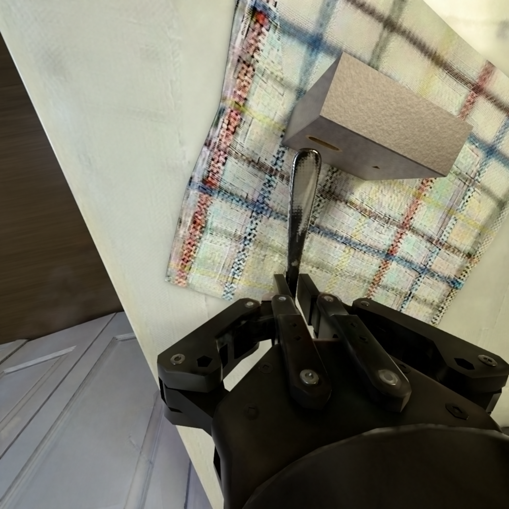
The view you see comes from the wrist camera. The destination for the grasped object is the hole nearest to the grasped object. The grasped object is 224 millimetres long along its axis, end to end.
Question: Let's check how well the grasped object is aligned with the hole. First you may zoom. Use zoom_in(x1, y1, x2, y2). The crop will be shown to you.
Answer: zoom_in(220, 90, 380, 250)
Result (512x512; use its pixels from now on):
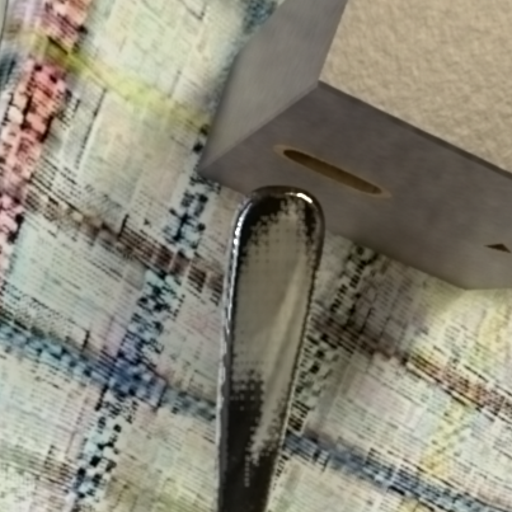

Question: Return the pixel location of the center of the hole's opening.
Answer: [332, 172]

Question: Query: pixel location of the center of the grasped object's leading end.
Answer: [284, 185]

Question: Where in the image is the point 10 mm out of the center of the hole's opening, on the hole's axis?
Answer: [311, 227]

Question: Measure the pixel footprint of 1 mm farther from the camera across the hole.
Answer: 1.8

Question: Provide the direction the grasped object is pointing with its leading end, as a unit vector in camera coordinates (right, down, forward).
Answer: [0.06, -0.93, -0.37]

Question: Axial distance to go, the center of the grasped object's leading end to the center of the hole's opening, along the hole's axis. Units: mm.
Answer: 4.0 mm

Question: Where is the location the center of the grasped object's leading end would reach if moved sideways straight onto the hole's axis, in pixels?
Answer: [323, 194]

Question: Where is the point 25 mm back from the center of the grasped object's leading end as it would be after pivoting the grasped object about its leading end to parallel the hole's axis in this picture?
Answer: [235, 314]

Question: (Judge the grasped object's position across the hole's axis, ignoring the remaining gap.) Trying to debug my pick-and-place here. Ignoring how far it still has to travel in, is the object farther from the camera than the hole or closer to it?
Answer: Farther

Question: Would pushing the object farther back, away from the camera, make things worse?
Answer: Yes

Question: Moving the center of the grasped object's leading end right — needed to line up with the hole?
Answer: Yes

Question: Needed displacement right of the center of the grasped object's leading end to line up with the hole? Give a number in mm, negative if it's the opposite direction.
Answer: 7.6

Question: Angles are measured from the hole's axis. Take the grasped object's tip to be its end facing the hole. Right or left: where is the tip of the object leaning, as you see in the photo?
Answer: left

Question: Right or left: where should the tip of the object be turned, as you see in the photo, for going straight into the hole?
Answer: right

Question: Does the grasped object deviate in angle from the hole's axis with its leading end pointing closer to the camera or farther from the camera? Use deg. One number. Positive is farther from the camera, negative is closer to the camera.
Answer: -10.0

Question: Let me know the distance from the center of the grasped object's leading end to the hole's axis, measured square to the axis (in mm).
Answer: 7.9
